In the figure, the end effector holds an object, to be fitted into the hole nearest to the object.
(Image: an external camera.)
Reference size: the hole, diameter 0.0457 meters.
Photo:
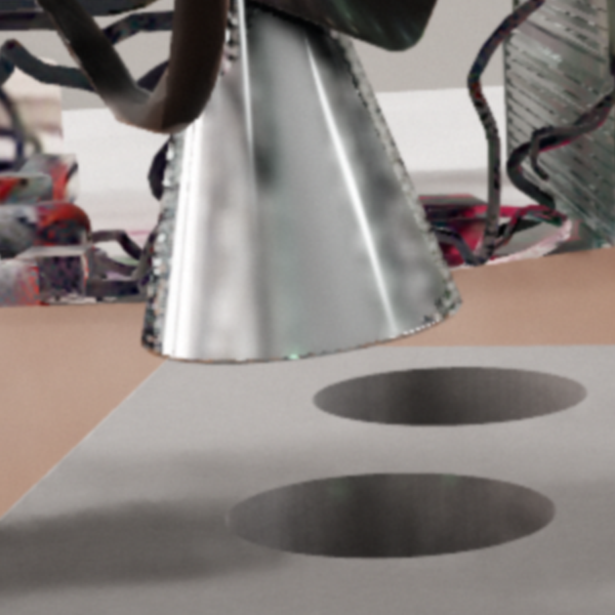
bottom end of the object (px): [301, 322]
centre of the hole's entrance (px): [390, 513]
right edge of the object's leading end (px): [462, 302]
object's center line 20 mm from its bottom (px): [282, 177]
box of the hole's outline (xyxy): [226, 472, 556, 558]
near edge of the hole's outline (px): [394, 558]
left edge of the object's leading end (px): [141, 342]
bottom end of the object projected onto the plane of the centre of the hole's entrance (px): [309, 520]
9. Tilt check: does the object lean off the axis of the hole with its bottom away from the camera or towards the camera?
away
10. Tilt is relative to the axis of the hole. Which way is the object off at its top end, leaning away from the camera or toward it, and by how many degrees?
Toward the camera, 2°
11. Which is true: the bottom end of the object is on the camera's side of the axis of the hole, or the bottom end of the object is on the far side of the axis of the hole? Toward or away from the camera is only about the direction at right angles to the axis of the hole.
camera's side
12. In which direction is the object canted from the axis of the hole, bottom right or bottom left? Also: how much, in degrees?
5° right
